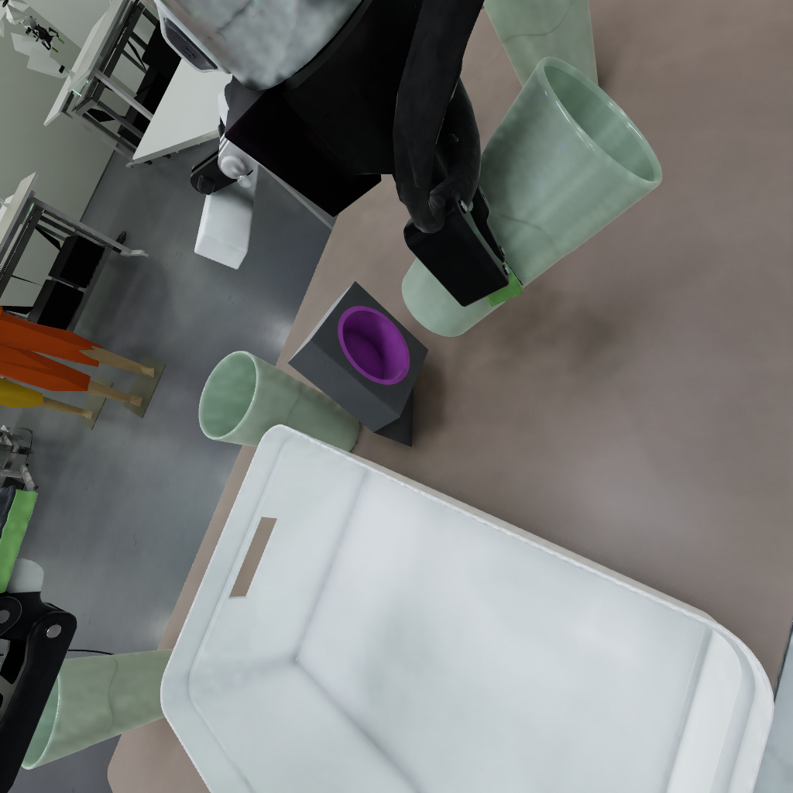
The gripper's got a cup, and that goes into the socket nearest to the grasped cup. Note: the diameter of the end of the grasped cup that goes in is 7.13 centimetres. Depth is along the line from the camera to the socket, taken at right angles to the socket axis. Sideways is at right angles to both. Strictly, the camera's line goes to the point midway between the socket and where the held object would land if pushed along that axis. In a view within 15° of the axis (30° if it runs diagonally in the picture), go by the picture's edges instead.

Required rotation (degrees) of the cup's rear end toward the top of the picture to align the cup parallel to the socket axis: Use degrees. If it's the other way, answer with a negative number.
-7

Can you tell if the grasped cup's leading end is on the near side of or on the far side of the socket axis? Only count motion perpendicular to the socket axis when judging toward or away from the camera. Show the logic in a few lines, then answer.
Leading end at [435, 302], socket at [375, 344]
Gap along the axis ≈ 74.7 mm
Pushed straight in, it lands at [381, 346]
Its miss has a component of 3.2 px to the far side
Scale that way ≈ 0.7 px/mm
Offset = 3.2 / 0.7 = 4.6 mm
Answer: far side

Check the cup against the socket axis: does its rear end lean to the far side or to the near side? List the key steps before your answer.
If it were straight, the cup would be seen about 59° from end-on
It's seen about 52° from end-on
Its rear end leans 59 - 52 = 7° to the near side, so its leading end points to the far side
Answer: near side

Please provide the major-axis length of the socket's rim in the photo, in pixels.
78

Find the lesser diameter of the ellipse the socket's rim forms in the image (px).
51

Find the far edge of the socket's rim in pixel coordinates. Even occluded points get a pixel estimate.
[394, 329]

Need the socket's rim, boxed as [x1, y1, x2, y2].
[342, 310, 405, 379]

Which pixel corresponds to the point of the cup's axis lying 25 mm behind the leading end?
[453, 283]

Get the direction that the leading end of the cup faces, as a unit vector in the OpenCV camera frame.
[-0.48, 0.42, 0.77]
